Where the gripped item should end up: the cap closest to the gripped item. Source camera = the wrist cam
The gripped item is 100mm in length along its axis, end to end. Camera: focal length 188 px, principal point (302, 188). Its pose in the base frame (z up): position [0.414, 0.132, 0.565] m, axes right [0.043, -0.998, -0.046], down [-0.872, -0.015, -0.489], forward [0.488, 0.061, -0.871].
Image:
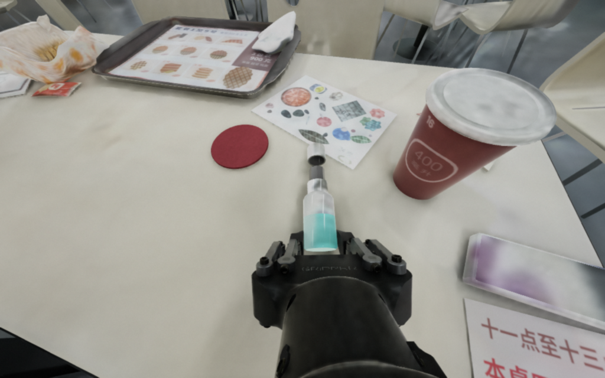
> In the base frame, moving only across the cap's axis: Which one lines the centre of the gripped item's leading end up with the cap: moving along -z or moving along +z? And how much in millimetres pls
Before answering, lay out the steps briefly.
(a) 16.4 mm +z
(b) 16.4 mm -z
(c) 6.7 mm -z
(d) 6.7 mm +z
Move right ≈ 0.8 mm, along [0.05, -1.00, 0.05]
Move to the far side ≈ 6.7 mm, along [0.00, -0.05, -1.00]
z: 0.8 × 0.05 + 6.7 × -1.0 = -6.7 mm
Answer: c

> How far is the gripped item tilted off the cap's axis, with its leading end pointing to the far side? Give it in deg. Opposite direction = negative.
-5

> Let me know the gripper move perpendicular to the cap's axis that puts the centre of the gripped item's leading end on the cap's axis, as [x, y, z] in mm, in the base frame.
[0.0, -1.1, -6.6]

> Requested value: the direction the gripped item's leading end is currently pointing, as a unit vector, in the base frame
[1.00, 0.05, 0.08]

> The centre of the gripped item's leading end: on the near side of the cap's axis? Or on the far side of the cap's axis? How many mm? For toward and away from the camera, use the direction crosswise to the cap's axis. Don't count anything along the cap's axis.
Unclear from this view: somewhere between 14.0 mm to the near side and 4.0 mm to the near side. A closer look or another angle would help.

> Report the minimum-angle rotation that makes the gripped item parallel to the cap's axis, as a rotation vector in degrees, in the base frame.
[0, 5, 0]
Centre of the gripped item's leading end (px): (316, 169)
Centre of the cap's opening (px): (316, 160)
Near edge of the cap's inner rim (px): (316, 155)
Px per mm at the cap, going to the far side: 0.4
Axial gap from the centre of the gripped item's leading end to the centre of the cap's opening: 19.4 mm
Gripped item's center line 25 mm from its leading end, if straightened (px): (317, 186)
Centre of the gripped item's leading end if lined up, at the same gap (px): (317, 172)
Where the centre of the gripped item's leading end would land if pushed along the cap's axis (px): (315, 157)
